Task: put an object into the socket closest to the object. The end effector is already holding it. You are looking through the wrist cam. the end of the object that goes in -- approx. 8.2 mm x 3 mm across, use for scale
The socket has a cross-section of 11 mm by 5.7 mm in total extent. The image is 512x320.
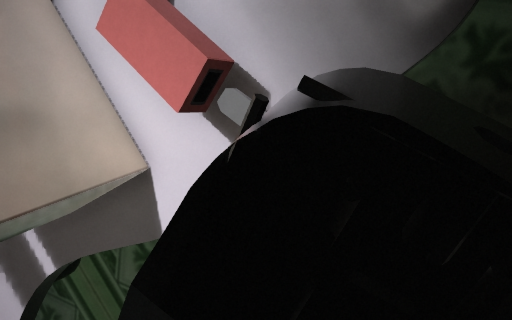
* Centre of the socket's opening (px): (206, 87)
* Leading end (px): (222, 95)
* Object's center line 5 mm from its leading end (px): (234, 104)
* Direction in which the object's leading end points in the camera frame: [-0.75, -0.59, 0.31]
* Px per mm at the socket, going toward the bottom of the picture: 3.3
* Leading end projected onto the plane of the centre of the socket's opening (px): (210, 83)
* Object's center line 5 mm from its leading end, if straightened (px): (233, 105)

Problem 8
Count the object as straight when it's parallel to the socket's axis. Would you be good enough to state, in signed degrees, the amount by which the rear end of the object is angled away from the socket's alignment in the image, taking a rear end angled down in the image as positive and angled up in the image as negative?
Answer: -6°

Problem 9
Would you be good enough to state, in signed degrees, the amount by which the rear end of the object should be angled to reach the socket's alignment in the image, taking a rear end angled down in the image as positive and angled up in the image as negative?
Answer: +6°

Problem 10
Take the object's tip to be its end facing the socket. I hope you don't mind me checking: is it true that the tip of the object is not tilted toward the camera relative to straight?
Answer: No

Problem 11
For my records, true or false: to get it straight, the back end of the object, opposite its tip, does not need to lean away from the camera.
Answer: True

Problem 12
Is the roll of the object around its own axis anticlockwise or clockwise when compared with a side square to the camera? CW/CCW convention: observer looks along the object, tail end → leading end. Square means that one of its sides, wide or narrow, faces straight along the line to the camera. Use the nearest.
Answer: Anticlockwise
